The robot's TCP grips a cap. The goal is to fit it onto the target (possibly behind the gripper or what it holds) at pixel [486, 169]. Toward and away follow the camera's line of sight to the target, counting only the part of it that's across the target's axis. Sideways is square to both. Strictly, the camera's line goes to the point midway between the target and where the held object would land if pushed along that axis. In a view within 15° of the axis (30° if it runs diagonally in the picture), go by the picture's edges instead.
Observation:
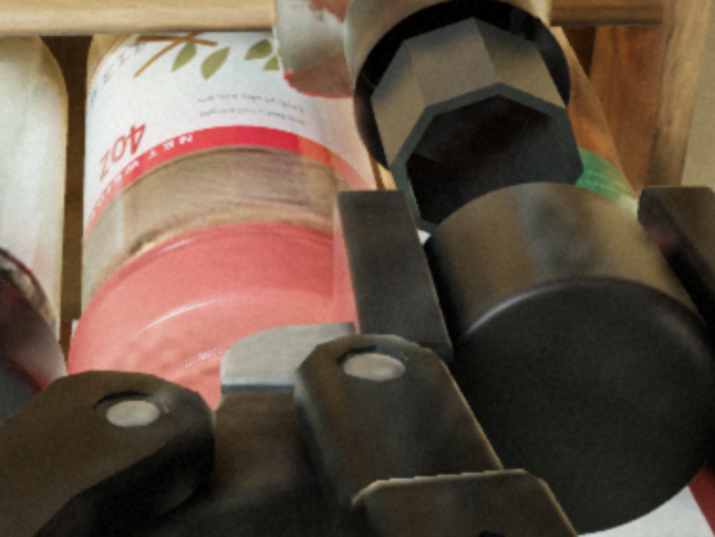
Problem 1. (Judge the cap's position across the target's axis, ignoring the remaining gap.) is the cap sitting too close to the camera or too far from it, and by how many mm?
too far from the camera, 1.9 mm
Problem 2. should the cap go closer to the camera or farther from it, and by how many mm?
closer to the camera, 1.9 mm
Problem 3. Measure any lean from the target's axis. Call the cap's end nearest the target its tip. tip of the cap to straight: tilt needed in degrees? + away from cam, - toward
-7°
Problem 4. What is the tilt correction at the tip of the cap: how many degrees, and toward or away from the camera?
7° toward the camera
